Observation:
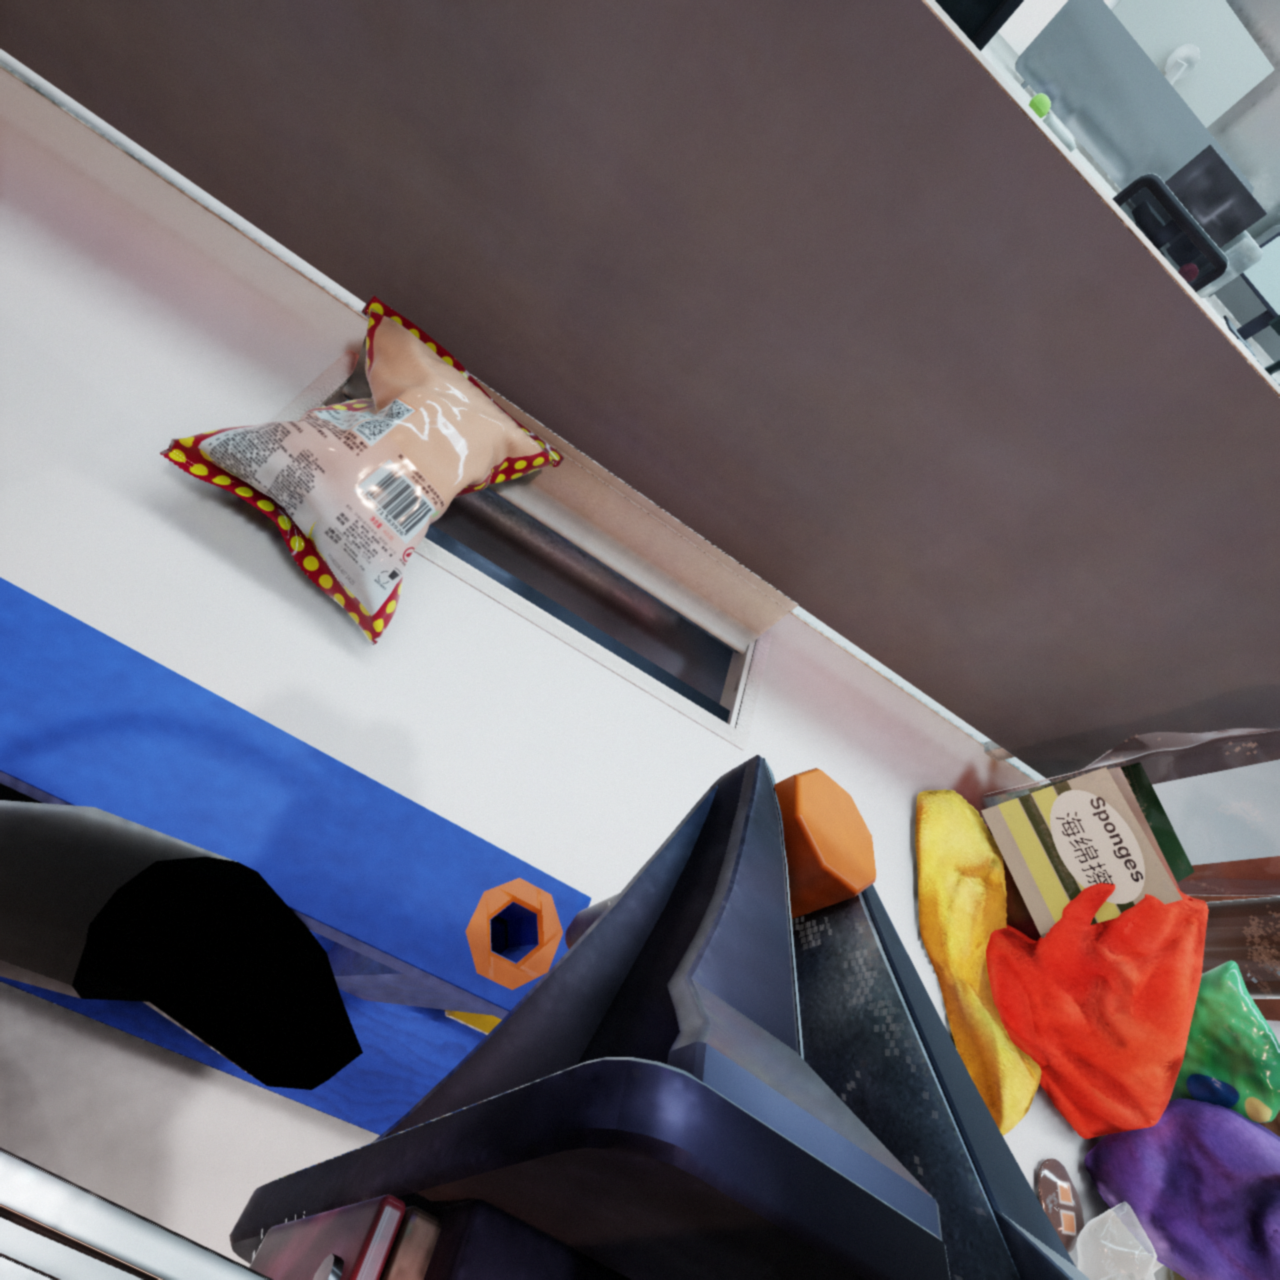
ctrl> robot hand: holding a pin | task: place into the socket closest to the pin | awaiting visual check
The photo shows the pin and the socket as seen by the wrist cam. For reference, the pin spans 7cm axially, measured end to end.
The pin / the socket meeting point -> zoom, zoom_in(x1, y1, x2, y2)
zoom_in(470, 840, 640, 1010)
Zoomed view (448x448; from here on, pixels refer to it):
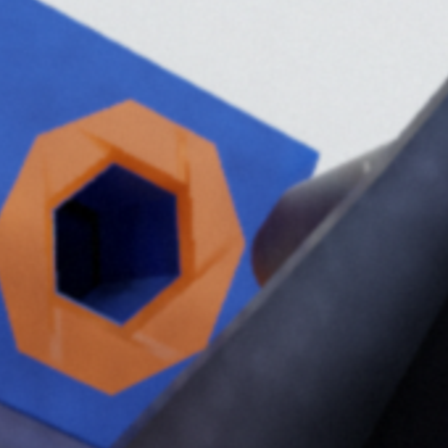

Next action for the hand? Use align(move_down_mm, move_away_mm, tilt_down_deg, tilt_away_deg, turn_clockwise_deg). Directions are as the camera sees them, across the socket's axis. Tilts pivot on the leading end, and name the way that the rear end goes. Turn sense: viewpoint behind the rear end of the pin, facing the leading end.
align(-3.2, -8.6, 10, -14, 0)
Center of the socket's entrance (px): [121, 242]
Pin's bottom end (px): [280, 261]
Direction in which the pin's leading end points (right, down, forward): [-0.66, 0.51, 0.55]

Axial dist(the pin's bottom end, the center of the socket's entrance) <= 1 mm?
No
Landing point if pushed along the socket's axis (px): [214, 269]
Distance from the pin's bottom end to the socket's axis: 9 mm
